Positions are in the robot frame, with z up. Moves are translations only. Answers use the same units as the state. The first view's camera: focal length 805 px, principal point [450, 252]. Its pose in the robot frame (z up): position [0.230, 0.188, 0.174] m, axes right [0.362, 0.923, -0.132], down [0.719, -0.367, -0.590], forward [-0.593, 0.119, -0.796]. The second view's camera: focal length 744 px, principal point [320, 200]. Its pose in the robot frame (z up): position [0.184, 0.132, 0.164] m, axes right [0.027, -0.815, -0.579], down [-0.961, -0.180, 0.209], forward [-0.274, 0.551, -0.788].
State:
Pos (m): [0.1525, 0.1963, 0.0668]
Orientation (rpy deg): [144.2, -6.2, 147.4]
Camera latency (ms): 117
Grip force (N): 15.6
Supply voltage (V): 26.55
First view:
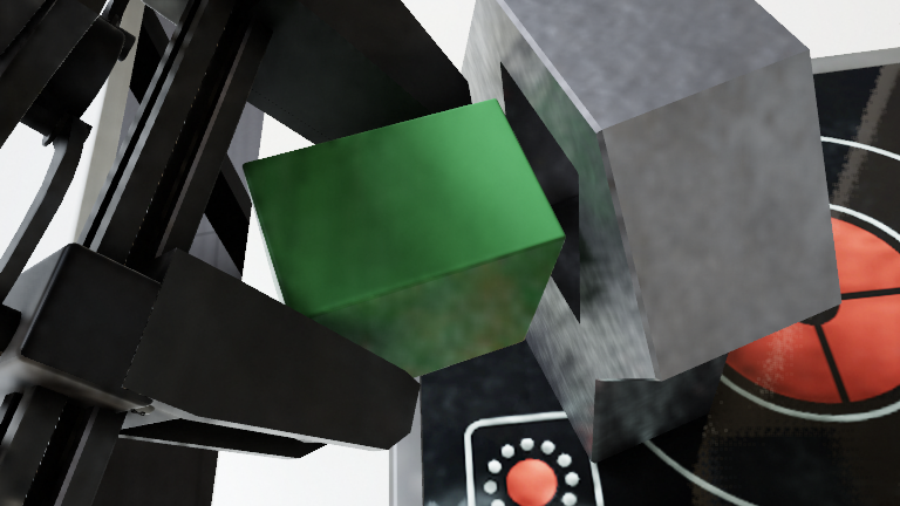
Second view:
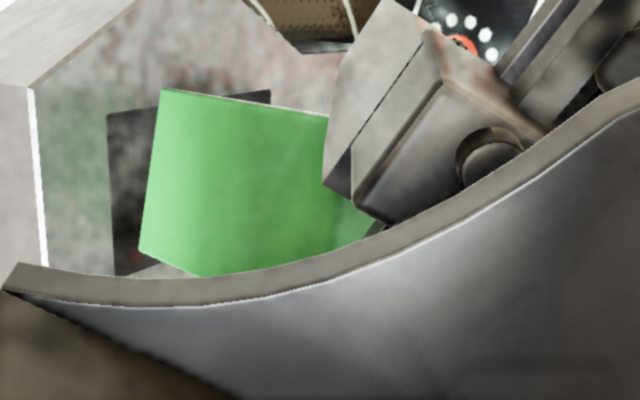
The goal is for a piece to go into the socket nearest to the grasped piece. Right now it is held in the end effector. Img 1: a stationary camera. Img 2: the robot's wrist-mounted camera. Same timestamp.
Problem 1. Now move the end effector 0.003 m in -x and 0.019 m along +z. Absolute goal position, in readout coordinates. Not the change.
[0.1495, 0.1963, 0.0858]
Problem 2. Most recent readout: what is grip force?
15.6 N
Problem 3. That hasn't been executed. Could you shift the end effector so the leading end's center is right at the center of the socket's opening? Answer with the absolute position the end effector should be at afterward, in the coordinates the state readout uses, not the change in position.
[0.1522, 0.2020, 0.0707]
